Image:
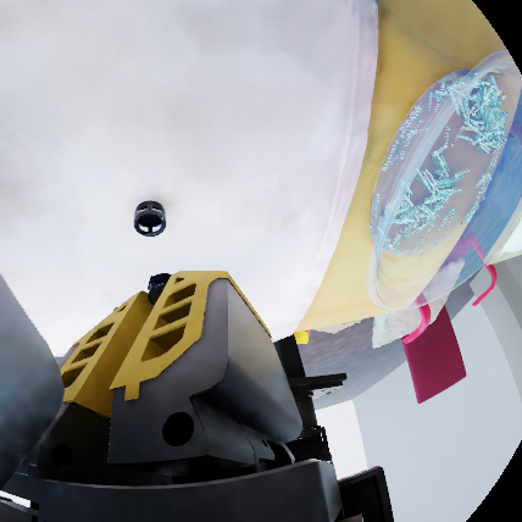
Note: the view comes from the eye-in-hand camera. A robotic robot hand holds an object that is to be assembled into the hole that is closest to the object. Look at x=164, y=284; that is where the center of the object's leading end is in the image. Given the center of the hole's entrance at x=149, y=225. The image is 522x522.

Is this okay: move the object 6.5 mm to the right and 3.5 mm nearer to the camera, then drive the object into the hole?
No. That move goes the wrong way. Tilt the object's tail end 7 deg further from the camera, pivoting on its leading end. Move the object 6.5 mm to the left and 3.5 mm nearer to the camera. Then push it straight in.
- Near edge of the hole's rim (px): x=149, y=214
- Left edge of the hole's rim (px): x=136, y=225
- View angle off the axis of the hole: 39 deg
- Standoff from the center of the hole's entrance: 34.0 mm
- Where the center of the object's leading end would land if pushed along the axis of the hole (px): x=163, y=230
